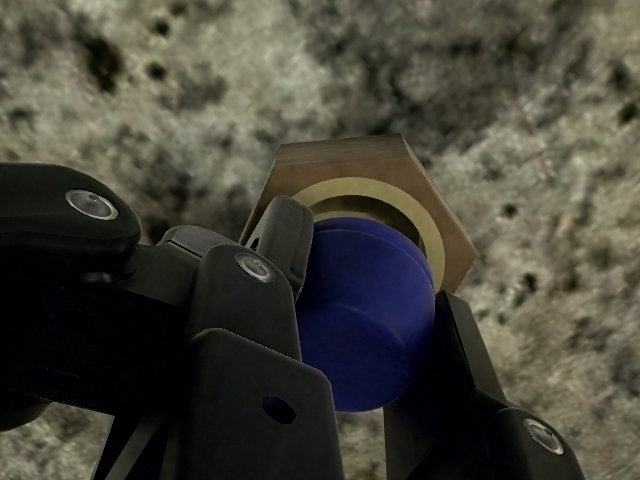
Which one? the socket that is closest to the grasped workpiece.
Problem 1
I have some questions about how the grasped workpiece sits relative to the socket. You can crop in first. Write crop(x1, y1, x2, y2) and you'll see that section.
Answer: crop(150, 70, 470, 390)
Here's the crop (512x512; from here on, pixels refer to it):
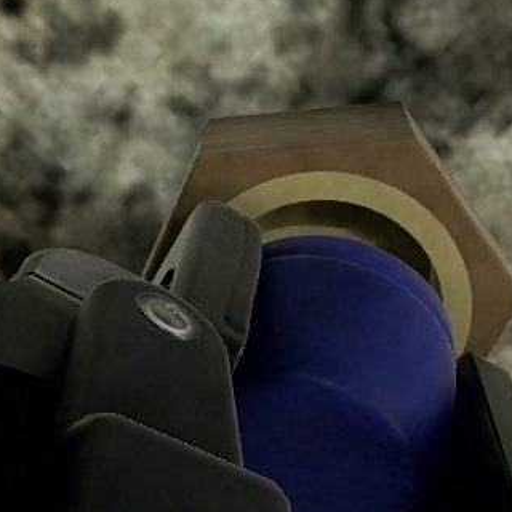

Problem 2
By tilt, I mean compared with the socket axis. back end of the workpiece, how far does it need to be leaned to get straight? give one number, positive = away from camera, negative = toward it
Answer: -12.8°

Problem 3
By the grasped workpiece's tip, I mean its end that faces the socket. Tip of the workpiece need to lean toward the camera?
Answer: No

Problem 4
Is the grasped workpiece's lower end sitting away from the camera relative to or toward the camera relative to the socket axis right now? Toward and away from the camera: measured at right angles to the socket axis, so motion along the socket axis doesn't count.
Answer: toward

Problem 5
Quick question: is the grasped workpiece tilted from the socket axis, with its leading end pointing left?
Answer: no

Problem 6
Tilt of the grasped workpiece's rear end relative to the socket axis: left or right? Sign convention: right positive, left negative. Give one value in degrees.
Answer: -12.5

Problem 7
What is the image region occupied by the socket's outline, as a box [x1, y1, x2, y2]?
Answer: [199, 199, 443, 420]

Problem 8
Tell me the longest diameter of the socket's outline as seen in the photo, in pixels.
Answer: 244

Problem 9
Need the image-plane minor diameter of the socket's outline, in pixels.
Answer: 220

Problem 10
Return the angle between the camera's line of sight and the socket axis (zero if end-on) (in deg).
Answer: 25.6

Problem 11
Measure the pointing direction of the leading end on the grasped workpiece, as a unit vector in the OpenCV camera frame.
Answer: [0.22, -0.59, 0.78]

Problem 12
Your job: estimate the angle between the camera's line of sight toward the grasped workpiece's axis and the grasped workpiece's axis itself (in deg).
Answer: 40.9

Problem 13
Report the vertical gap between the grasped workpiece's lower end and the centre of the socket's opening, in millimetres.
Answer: 13

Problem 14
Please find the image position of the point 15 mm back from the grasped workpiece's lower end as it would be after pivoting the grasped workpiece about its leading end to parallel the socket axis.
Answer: (334, 393)

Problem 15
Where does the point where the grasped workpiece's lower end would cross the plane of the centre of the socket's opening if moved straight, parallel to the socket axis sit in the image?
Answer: (327, 288)
